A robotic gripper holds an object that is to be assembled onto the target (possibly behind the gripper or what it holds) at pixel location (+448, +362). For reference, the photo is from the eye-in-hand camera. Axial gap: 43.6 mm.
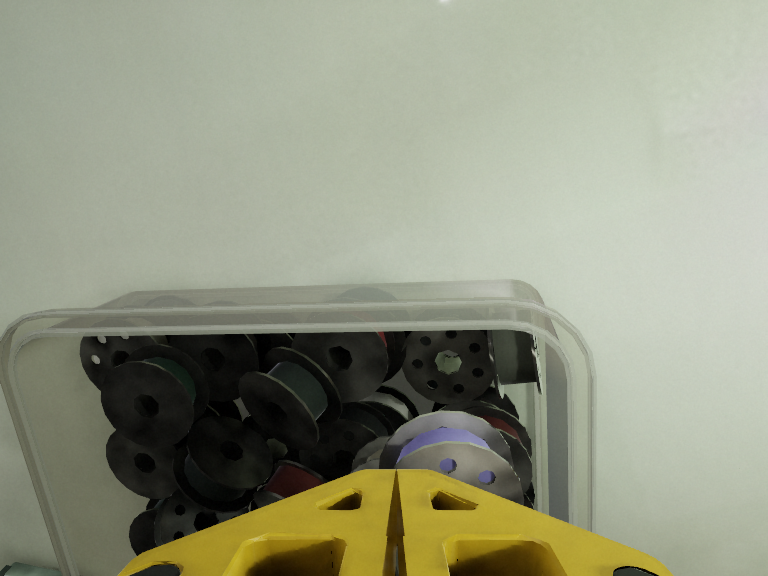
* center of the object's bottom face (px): (445, 469)
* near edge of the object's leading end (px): (457, 410)
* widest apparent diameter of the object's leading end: 134 px
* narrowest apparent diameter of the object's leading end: 112 px
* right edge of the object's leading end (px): (511, 477)
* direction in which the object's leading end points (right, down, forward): [-0.01, -0.35, 0.94]
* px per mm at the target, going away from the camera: 4.1
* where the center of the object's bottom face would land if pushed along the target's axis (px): (466, 349)
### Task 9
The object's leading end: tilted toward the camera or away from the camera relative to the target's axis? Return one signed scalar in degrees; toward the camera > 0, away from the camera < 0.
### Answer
-2
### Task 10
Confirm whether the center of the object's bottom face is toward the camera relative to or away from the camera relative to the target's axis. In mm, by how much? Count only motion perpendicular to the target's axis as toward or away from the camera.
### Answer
3.9 mm toward
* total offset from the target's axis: 5.1 mm
